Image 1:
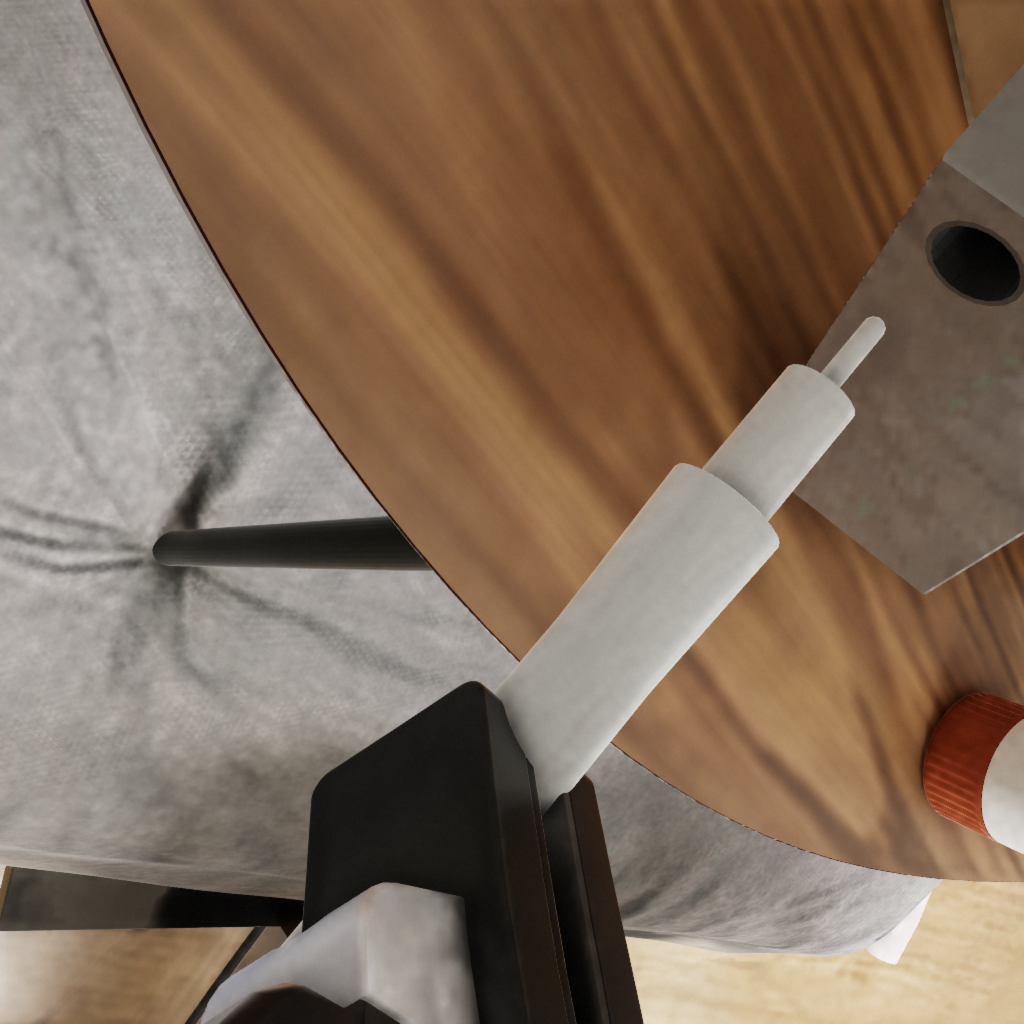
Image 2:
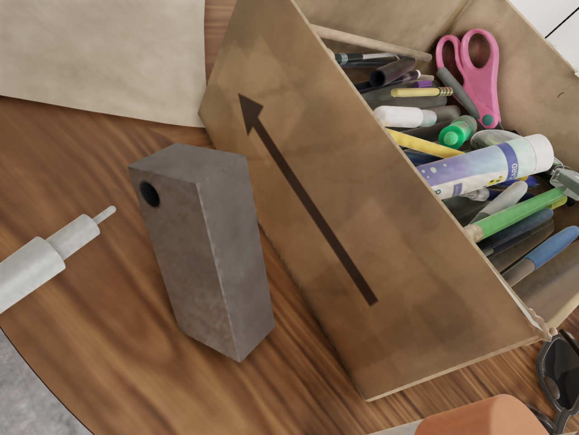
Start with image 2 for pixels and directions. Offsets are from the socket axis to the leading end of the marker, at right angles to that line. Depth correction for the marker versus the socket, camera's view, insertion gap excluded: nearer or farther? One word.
nearer
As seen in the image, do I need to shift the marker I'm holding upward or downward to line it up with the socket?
downward
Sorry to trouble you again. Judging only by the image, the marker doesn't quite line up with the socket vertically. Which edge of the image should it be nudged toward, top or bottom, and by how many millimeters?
Bottom, 1.9 mm
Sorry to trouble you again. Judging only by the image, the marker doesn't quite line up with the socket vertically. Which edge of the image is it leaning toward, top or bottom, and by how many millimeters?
Top, 1.9 mm
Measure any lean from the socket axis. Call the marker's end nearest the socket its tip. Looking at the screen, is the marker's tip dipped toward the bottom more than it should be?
No
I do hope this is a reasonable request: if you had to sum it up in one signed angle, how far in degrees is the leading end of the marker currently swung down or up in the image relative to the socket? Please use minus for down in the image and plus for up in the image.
+7°
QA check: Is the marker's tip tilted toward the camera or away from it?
The tip is tilted 3° toward the camera.
